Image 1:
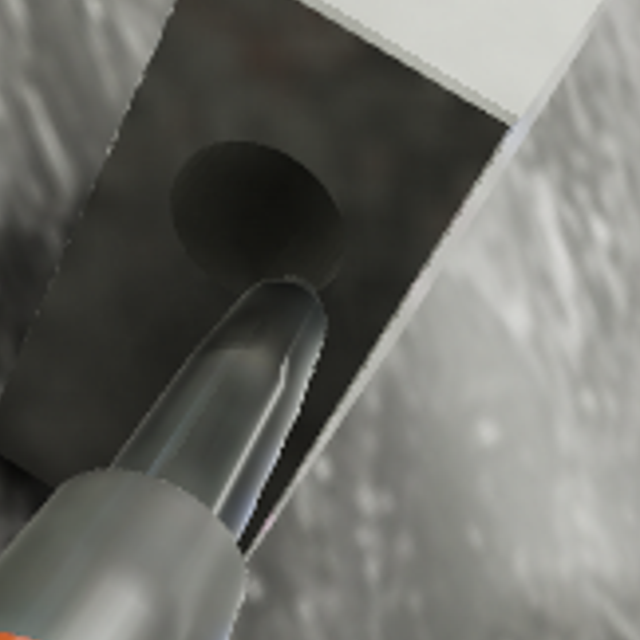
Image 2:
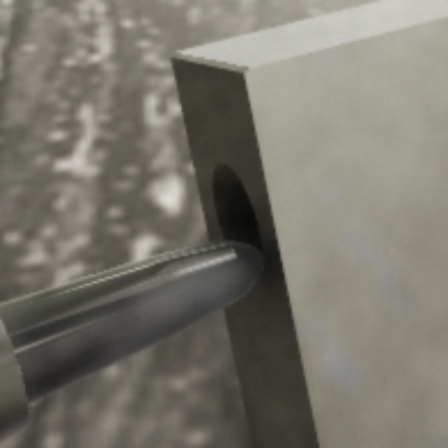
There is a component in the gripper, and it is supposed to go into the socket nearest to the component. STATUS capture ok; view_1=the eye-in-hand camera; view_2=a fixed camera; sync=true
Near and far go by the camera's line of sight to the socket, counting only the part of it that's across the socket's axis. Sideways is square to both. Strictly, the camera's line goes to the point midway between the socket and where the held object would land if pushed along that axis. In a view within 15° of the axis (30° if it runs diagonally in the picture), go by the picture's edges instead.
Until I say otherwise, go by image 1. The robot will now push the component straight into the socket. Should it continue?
Not yet. Swing the component's rear end 4.2° left, pivoting on its leading end. Shift the component 4 mm left and 2 mm to the near side. Then guide it straight in.
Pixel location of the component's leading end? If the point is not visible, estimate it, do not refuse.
(299, 290)
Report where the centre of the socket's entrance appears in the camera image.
(255, 223)
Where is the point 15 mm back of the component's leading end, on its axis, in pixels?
(203, 453)
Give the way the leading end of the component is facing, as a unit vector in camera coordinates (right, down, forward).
[0.44, -0.66, 0.61]
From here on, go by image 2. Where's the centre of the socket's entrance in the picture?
(236, 220)
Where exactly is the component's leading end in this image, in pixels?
(258, 257)
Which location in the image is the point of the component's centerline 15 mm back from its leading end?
(99, 320)
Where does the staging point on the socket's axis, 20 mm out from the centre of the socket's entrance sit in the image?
(18, 289)
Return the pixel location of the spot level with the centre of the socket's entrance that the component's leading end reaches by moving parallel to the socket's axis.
(259, 257)
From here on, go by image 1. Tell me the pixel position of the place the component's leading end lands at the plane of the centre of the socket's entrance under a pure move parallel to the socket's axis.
(299, 289)
